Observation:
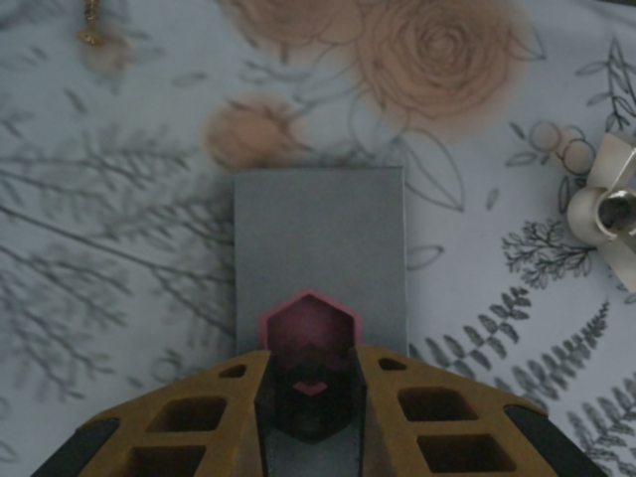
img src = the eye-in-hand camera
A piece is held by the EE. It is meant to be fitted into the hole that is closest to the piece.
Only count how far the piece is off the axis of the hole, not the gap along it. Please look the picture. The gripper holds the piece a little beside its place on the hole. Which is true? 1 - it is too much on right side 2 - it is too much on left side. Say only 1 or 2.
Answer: 1
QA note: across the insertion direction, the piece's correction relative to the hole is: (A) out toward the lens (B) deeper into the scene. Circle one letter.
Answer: A
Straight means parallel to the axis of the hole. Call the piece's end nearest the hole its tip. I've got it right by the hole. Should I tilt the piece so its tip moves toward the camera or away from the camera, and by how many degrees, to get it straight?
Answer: Tip away from the camera, 6.8°
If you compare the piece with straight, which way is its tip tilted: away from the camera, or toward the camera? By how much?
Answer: Toward the camera, 6.8 degrees
